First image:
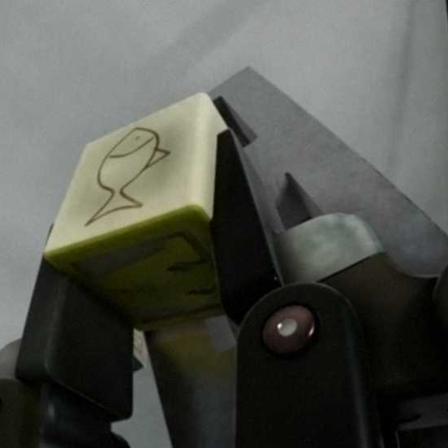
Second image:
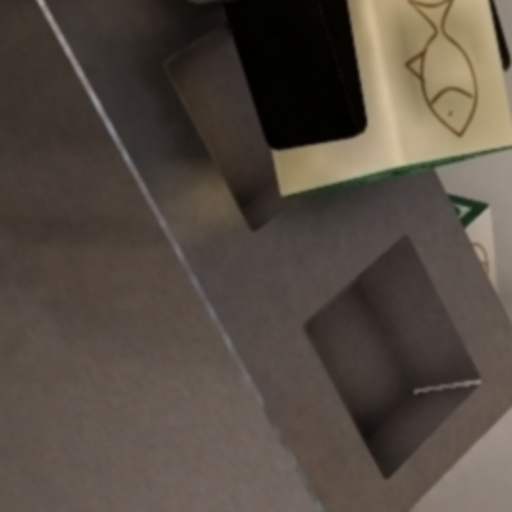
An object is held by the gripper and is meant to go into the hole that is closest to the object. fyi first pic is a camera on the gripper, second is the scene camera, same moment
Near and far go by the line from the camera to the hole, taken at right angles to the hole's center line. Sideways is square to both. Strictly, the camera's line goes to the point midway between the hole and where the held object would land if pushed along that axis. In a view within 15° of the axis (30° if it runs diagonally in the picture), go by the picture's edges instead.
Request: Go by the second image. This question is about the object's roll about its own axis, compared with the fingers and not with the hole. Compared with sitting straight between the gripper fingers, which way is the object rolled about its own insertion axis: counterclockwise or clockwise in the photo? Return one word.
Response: clockwise

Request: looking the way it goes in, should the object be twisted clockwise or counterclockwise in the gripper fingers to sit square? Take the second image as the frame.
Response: counterclockwise

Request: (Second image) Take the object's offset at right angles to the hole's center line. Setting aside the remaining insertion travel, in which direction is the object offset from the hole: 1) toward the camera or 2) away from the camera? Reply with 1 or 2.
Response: 2

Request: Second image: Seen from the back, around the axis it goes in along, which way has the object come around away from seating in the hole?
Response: Clockwise

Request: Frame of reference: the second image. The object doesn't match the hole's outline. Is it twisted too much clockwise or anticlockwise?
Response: clockwise

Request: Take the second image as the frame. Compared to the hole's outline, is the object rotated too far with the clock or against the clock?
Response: with
